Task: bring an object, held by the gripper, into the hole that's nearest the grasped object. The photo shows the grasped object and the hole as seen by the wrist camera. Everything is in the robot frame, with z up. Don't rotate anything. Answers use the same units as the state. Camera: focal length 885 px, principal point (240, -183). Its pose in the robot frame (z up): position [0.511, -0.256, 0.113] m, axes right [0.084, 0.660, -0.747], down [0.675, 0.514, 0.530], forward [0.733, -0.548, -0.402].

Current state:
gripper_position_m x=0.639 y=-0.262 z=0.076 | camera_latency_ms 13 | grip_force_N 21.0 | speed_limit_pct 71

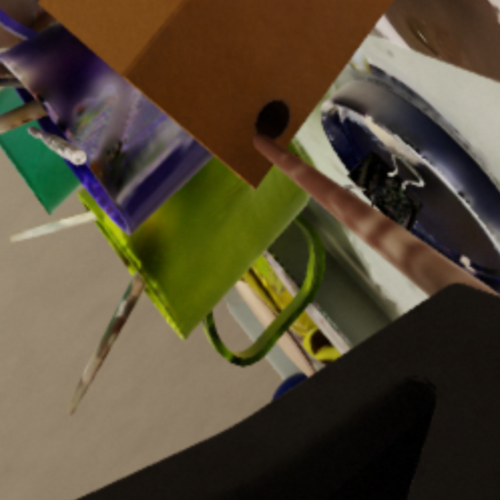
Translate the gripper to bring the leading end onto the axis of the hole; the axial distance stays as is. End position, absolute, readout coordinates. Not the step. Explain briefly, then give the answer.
Now at x=0.639 y=-0.262 z=0.076
Move by x=0.001 y=0.000 z=-0.005
x: 0.639 + 0.001 = 0.640
y: -0.262 + 0.000 = -0.262
z: 0.076 - 0.005 = 0.071
So: x=0.640 y=-0.262 z=0.071
